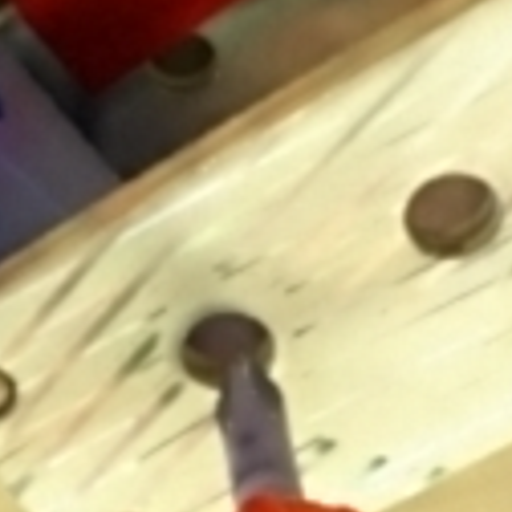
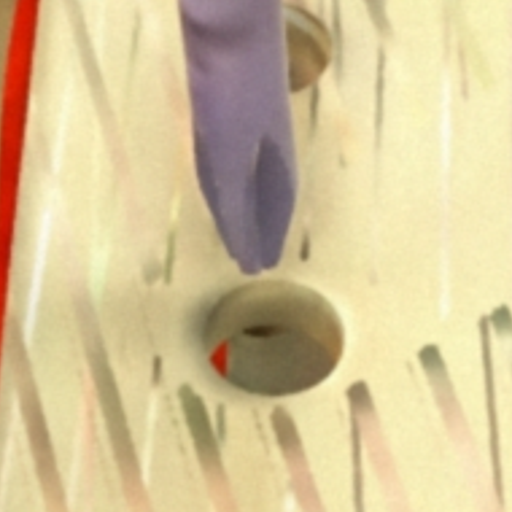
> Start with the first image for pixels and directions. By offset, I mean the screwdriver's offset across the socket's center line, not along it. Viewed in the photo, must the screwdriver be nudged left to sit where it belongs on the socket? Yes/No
Yes

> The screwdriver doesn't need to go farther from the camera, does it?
Yes, it does.

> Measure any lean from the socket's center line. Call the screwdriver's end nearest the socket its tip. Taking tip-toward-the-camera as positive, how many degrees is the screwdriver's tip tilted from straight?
-7 degrees

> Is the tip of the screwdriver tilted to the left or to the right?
The tip is tilted to the left.

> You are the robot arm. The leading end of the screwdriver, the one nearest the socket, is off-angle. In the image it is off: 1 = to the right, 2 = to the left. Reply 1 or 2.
2

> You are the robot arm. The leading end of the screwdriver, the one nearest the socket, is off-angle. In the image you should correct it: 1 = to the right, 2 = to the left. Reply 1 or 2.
1
